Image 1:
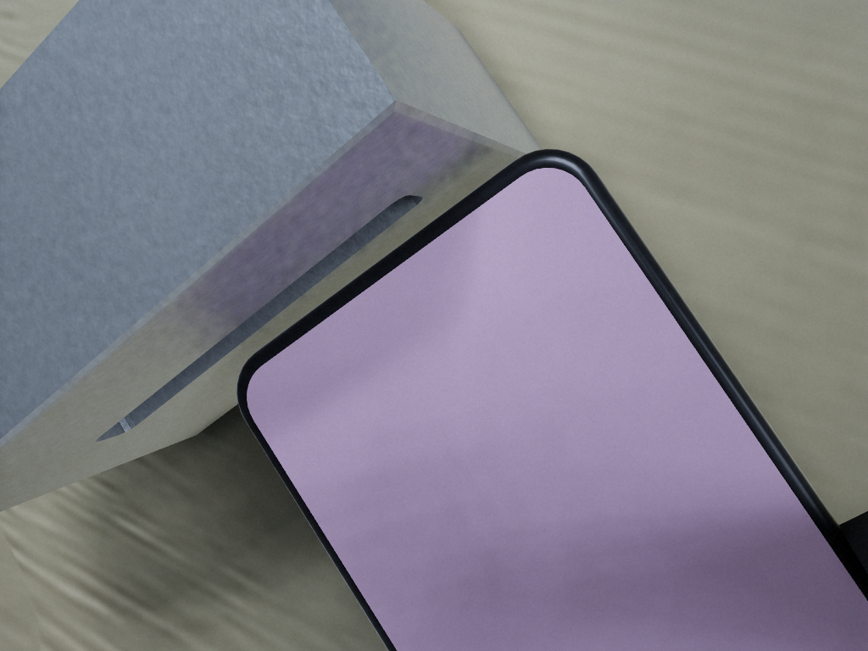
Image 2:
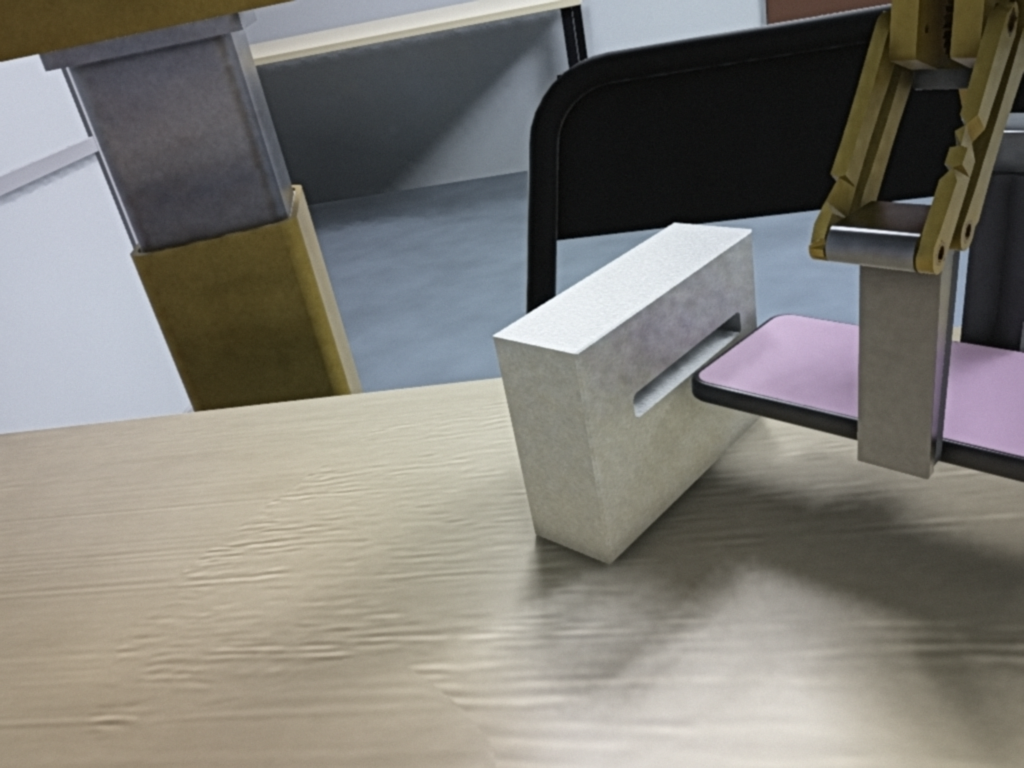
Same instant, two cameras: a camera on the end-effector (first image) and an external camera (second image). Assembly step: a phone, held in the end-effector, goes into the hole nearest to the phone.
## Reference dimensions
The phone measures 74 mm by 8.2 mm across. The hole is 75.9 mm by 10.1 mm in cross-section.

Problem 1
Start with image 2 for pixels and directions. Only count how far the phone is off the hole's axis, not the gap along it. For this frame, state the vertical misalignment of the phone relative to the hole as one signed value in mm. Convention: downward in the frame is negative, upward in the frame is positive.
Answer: +7 mm
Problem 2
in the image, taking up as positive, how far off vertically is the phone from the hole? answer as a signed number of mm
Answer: +7 mm
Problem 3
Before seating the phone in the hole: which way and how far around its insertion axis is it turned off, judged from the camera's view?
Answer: clockwise 3°
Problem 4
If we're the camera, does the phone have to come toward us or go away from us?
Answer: toward us
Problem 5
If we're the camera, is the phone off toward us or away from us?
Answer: away from us
